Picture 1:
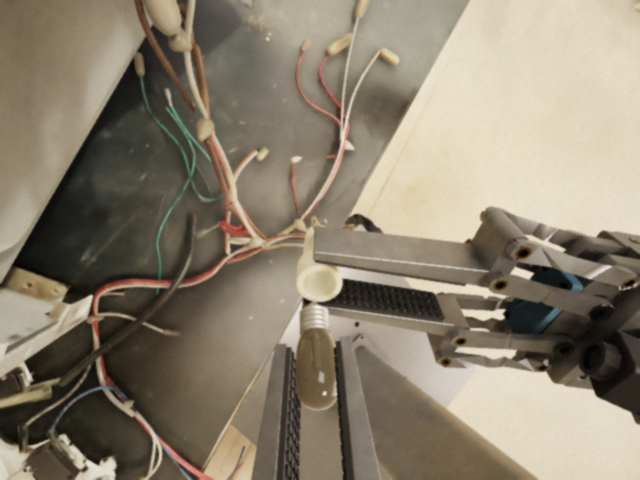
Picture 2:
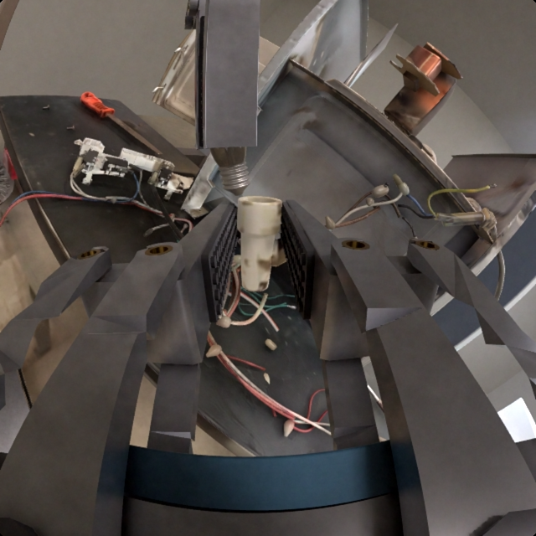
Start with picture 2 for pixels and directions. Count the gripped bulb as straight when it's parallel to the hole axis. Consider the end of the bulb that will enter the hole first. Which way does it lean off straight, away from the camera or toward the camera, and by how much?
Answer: Away from the camera, 5°

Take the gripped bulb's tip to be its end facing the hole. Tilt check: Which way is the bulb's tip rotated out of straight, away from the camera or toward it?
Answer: The tip is rotated 5° away from the camera.

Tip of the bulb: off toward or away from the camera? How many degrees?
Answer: Away, 5°

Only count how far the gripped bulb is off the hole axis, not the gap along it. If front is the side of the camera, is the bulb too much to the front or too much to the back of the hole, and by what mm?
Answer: Too much to the back, 1 mm.

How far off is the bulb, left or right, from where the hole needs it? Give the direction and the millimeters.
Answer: 10 mm left

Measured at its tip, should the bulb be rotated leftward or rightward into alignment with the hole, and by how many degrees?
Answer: Leftward, 15°
